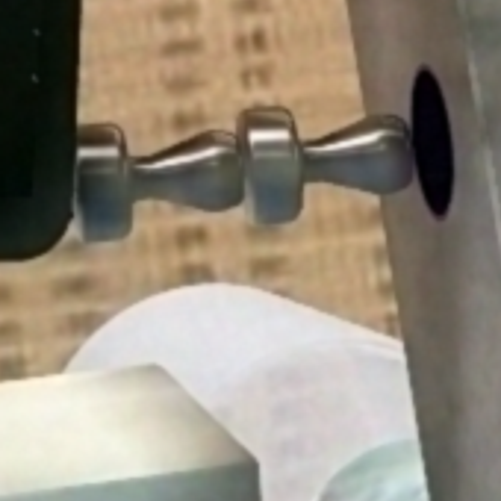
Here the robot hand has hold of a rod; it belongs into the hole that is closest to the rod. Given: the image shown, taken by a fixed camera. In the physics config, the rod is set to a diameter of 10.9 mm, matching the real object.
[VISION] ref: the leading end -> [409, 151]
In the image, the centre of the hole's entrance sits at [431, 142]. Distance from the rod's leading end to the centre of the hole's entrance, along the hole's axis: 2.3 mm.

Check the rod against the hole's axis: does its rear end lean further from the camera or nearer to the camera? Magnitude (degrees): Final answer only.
further, 6.3°

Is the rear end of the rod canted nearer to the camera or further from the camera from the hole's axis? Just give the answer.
further

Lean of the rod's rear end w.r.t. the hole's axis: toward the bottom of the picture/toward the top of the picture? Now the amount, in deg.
up, 0.8°

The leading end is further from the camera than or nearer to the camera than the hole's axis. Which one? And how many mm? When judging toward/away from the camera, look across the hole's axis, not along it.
nearer, 0.3 mm
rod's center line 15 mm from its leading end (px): [250, 167]
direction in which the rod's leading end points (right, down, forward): [0.97, -0.09, 0.20]
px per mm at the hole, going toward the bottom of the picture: 10.6
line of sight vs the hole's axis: 75.1°
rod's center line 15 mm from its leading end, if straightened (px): [253, 169]
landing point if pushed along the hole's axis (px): [433, 148]
